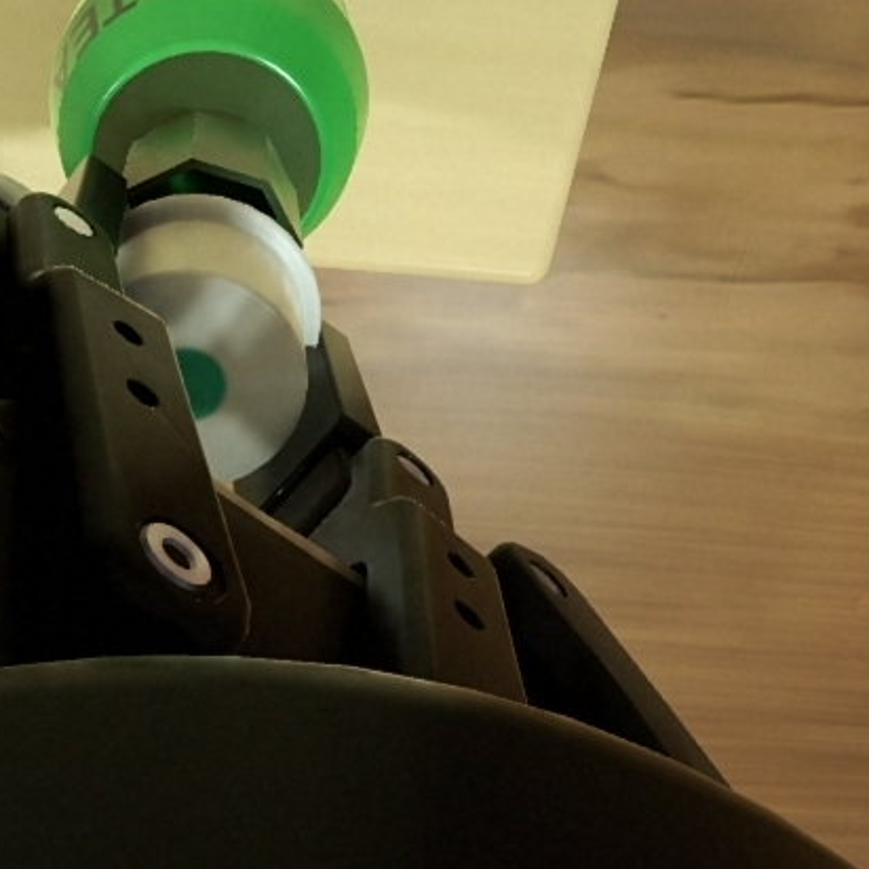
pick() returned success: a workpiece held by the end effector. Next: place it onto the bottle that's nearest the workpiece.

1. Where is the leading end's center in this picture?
[194, 313]

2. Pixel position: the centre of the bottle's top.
[201, 253]

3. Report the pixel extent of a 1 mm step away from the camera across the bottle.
6.2

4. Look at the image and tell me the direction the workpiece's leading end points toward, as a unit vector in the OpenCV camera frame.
[0.04, -0.34, 0.94]

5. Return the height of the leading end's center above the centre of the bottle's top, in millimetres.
5 mm

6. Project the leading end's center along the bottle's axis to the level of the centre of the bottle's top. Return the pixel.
[195, 297]

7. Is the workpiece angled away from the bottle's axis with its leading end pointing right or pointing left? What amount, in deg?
right, 1.4 degrees

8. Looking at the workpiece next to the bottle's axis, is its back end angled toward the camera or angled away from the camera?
toward

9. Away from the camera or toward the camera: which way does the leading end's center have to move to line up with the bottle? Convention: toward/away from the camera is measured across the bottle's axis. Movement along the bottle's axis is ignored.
toward

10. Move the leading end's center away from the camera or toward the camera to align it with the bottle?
toward

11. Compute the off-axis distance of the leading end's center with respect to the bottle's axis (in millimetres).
7 mm
